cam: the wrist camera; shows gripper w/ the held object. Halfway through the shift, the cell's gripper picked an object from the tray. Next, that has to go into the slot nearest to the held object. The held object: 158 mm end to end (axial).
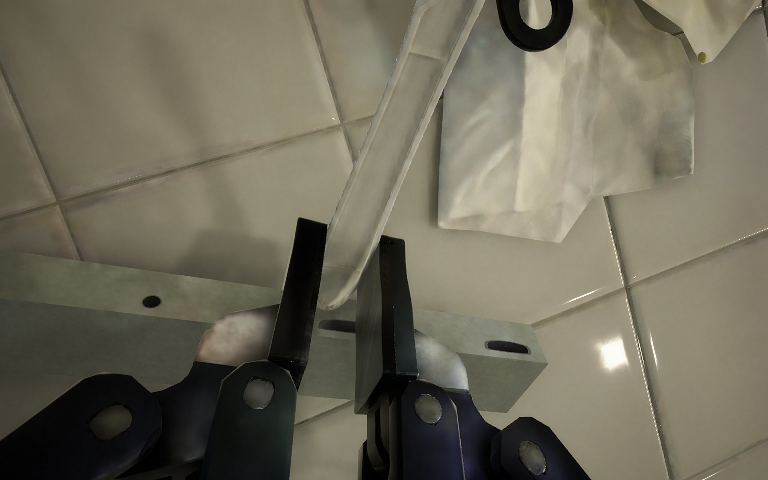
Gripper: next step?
Swing the object's rear end 3° left and 14° to the far side, pivoting on its leading end. Shift the object 7.8 mm right and 2.0 mm to the near side. Then slide it straight in.
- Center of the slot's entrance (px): (347, 326)
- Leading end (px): (325, 307)
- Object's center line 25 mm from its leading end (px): (344, 261)
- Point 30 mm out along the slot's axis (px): (373, 251)
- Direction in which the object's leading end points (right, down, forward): [-0.29, 0.59, 0.76]
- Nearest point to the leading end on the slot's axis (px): (349, 320)
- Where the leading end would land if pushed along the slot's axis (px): (323, 313)
